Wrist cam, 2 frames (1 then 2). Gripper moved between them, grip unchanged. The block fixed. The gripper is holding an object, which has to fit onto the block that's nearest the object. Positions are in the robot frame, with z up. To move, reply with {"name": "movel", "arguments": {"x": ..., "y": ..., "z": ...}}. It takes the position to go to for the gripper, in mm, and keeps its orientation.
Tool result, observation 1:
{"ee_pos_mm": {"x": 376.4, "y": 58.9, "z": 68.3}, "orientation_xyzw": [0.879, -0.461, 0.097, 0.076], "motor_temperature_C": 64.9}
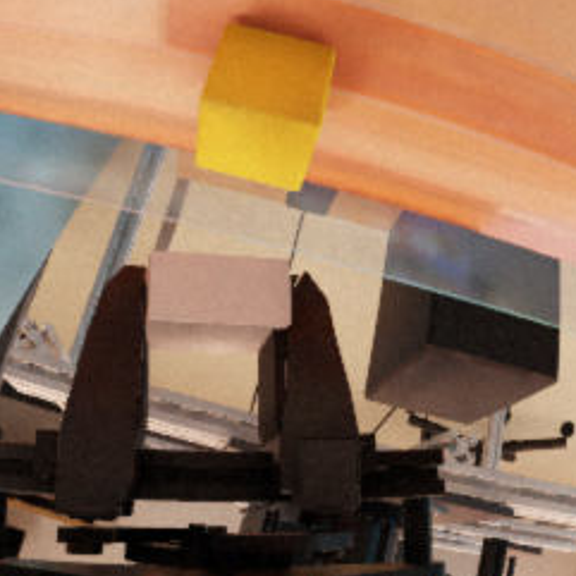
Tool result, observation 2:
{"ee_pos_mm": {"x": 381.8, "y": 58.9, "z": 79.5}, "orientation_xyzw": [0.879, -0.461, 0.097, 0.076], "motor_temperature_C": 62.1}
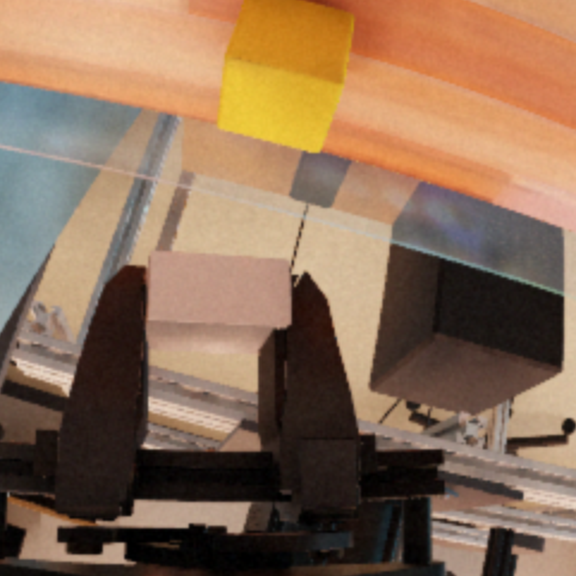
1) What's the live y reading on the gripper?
58.9
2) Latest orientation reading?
[0.879, -0.461, 0.097, 0.076]
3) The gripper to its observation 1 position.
{"name": "movel", "arguments": {"x": 376.4, "y": 58.9, "z": 68.3}}
